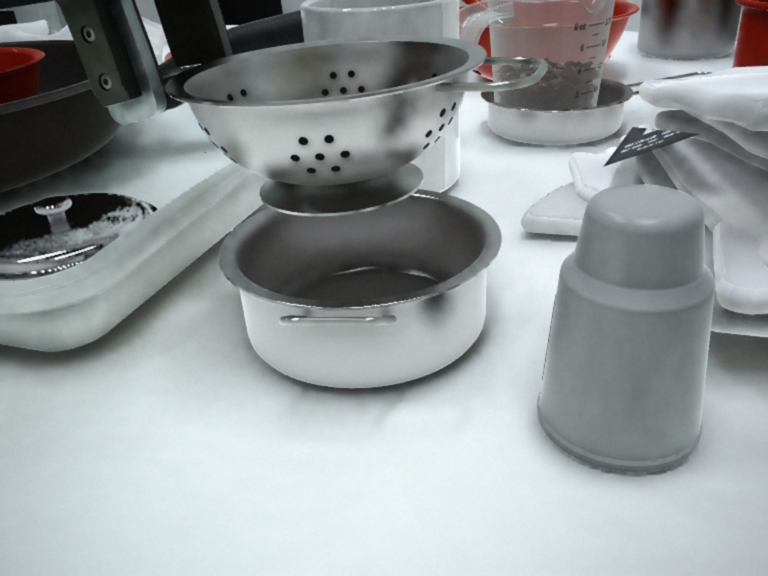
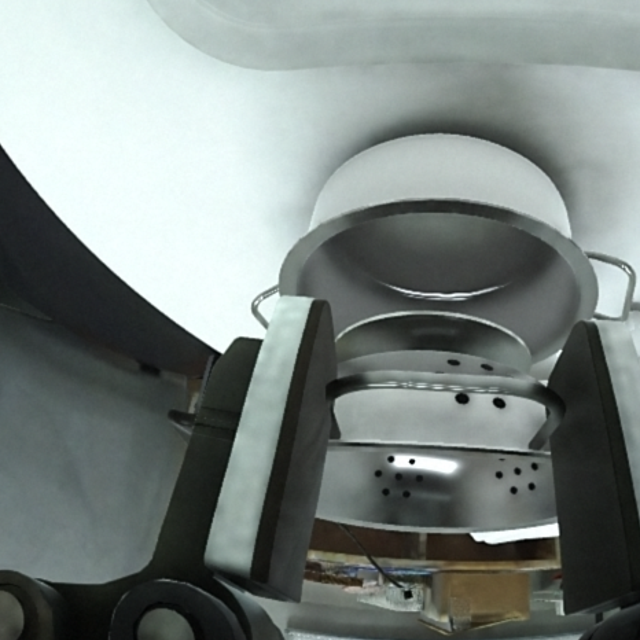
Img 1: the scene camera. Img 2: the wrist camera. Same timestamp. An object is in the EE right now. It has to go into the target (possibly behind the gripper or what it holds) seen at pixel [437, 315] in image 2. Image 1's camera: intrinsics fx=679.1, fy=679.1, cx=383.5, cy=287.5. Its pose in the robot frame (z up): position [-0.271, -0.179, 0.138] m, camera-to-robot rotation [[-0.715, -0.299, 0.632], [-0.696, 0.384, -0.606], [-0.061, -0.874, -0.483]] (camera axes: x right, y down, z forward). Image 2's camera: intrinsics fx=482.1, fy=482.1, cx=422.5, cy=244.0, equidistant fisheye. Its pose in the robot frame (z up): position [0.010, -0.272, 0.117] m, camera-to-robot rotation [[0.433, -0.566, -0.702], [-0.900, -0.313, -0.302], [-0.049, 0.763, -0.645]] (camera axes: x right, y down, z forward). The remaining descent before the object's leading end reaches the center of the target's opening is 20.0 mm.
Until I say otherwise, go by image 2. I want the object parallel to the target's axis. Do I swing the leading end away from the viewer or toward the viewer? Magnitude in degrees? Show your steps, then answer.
If it were straight, the object would be seen about 64° from end-on
It's seen about 63° from end-on
Its rear end leans 64 - 63 = 1° toward the viewer, so its leading end points away from the viewer
Answer: Toward, 1°
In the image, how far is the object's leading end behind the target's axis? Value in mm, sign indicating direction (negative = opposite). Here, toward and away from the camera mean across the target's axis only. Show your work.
Image 2: leading end at [430, 366], target at [437, 315]
Image 1: leading end at [341, 184], target at [360, 236]
Let g be the gap along the axis, d the offset away from image 2's camera, and s the offset to the right in image 2
s ≈ -1.3 mm
In image 2 it looks 14.6 mm out along the axis: 0.85 g + 0.53 d = 14.6
In image 1 it looks -4.8 mm across the axis (right is positive): 0.92 d + 0.38 s = -4.8
Solving: g = 20.1 mm, d = -4.7 mm
Answer: -4.7
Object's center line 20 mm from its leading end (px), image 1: [334, 127]
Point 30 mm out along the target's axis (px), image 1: [353, 155]
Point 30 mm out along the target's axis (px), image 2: [433, 404]
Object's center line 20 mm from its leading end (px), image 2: [427, 432]
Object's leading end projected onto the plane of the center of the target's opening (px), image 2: [433, 306]
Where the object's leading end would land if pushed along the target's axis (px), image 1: [346, 237]
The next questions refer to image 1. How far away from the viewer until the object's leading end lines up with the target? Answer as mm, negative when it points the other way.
-0.6
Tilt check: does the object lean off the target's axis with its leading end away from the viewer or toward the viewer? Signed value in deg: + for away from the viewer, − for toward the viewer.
-1
